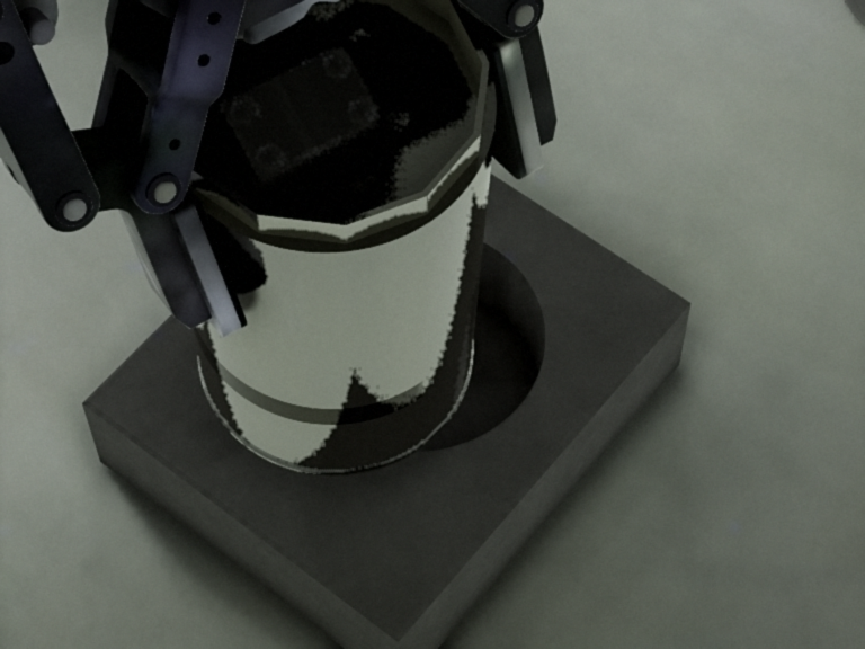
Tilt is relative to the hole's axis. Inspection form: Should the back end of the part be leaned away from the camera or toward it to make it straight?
The back end should be leaned 5° away from the camera.

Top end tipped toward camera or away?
toward

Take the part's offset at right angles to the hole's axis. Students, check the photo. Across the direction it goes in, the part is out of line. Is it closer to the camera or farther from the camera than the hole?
Closer

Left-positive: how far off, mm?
21.8 mm

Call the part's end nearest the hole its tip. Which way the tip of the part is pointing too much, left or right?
It points too much to the left.

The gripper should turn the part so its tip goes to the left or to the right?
So the tip goes to the right.
